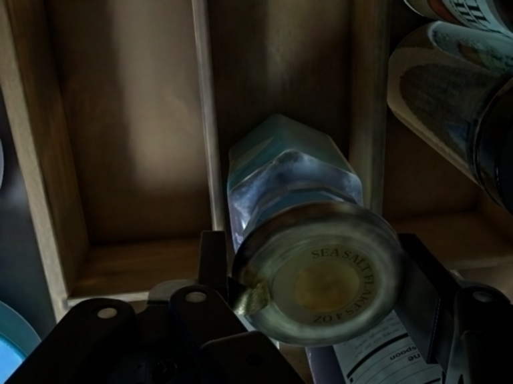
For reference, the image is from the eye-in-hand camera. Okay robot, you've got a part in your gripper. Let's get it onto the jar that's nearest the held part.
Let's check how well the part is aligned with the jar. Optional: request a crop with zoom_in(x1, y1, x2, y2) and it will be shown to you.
zoom_in(200, 100, 480, 380)
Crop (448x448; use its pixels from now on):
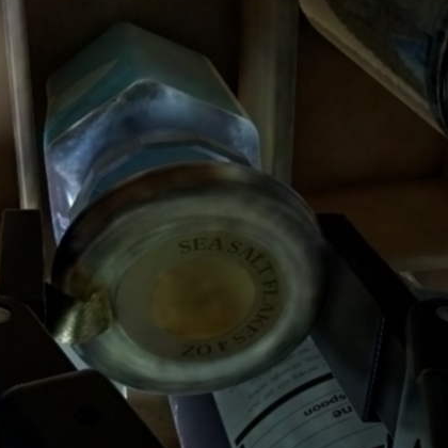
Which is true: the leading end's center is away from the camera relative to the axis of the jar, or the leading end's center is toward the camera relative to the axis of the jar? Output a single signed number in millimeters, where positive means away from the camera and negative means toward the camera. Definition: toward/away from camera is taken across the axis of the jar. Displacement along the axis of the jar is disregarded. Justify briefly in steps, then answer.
Leading end at [188, 275], jar at [173, 235]
Gap along the axis ≈ 24.4 mm
Pushed straight on, it lands at [165, 214]
Its miss has a component of 22.4 px toward the camera
Scale that way ≈ 4.22 px/mm
Offset = 22.4 / 4.22 = 5.3 mm
=> -5.3
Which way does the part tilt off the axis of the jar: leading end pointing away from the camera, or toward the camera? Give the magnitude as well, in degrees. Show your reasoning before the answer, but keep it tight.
Leading end at [188, 275]
10 mm back along its center line: [197, 312]
If it were straight, that would be at [199, 305]
The difference has a component of 6.7 px away from the camera
At about 4.88 px/mm, that's 6.7 / 4.88 = 1.4 mm
Its tail end leans asin(1.4 / 10) = 8° that way, so its leading end points toward the camera
=> 8° toward
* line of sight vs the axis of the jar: 30°
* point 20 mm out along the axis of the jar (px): [191, 286]
